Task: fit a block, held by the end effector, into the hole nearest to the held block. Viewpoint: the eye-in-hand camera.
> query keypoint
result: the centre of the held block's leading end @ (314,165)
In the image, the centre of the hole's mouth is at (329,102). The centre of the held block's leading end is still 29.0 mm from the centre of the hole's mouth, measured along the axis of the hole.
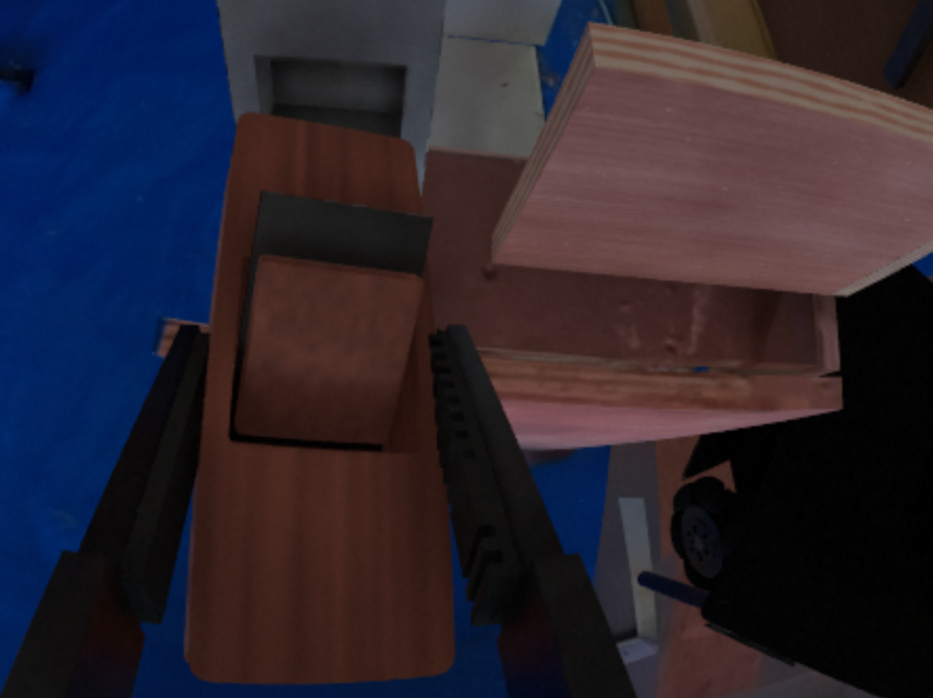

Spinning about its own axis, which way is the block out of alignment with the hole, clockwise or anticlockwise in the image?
It's out clockwise.
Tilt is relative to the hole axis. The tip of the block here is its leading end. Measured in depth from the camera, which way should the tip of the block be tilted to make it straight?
Away from the camera
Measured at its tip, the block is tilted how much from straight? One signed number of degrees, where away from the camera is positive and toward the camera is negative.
-3°
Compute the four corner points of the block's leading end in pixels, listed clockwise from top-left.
(239,110), (413,140), (376,211), (224,189)
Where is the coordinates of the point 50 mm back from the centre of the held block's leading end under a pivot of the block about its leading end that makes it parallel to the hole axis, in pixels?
(271,349)
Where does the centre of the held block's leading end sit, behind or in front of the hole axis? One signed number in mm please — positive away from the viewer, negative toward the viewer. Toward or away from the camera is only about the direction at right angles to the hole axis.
-3.2
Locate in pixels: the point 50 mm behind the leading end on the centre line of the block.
(311,361)
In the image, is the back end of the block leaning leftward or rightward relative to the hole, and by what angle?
Rightward, 9°
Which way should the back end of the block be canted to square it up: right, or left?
It should be canted left.
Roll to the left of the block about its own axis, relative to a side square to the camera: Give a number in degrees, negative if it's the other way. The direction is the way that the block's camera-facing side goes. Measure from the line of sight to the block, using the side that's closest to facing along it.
-13
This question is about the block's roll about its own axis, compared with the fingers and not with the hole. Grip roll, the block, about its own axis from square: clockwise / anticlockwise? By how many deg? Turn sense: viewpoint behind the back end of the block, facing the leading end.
Clockwise, 14°
